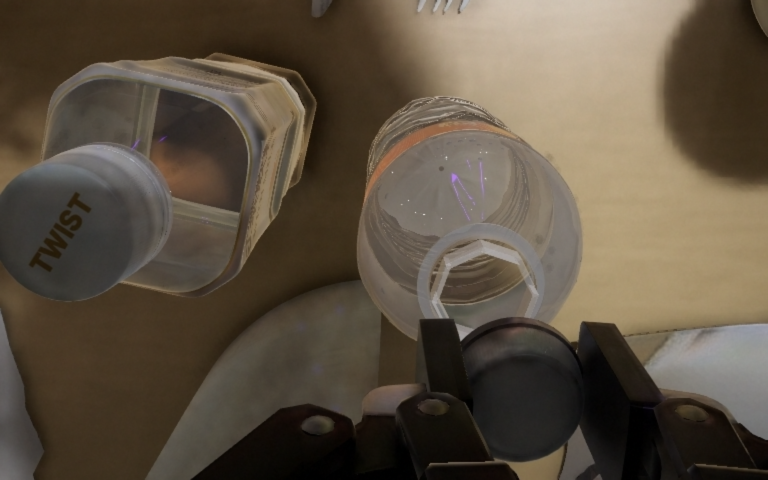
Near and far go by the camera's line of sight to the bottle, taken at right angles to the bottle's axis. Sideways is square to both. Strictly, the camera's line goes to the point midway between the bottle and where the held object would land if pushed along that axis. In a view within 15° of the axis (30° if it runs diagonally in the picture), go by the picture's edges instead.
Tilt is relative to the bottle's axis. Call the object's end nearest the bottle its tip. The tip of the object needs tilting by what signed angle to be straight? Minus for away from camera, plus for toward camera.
-4°
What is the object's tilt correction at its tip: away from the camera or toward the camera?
The tip needs 4° away from the camera.
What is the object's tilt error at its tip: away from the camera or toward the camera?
The tip is off by 4° toward the camera.
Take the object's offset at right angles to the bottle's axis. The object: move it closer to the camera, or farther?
Closer
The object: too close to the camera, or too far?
Too far
